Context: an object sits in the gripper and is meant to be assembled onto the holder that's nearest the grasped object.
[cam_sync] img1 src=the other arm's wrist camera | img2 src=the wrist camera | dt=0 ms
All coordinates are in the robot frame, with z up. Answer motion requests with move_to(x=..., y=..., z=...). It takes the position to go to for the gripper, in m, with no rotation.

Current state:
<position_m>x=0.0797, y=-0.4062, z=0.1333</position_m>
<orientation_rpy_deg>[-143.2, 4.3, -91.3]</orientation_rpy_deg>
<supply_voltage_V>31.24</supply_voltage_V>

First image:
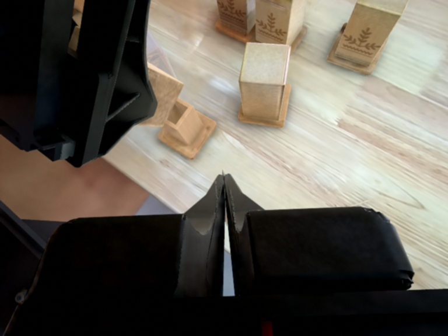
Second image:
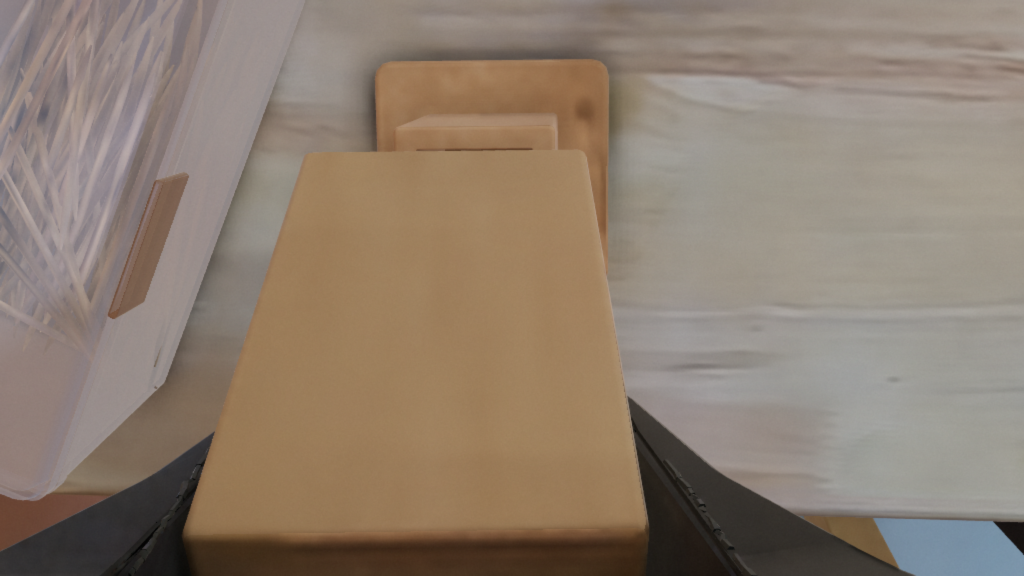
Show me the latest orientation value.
[-143.2, 4.3, -91.3]
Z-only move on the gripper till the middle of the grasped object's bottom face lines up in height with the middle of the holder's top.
move_to(x=0.0797, y=-0.4062, z=0.0921)
